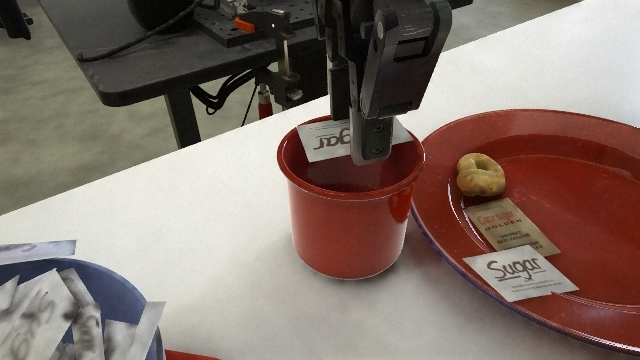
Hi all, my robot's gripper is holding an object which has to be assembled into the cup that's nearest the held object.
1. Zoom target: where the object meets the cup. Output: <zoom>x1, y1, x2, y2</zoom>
<zoom>210, 30, 460, 280</zoom>
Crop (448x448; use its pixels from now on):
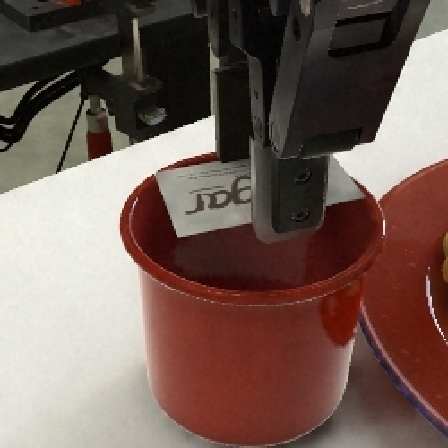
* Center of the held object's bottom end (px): (248, 189)
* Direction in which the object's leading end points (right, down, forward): [0.09, 0.78, 0.62]
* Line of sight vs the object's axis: 57°
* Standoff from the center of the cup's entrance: 12.6 mm
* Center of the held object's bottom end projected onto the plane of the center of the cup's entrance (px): (247, 220)
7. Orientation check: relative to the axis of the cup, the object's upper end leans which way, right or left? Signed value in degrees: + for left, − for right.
4
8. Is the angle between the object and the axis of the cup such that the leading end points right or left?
Right
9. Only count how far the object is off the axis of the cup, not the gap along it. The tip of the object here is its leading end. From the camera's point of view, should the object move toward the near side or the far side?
Toward the far side.
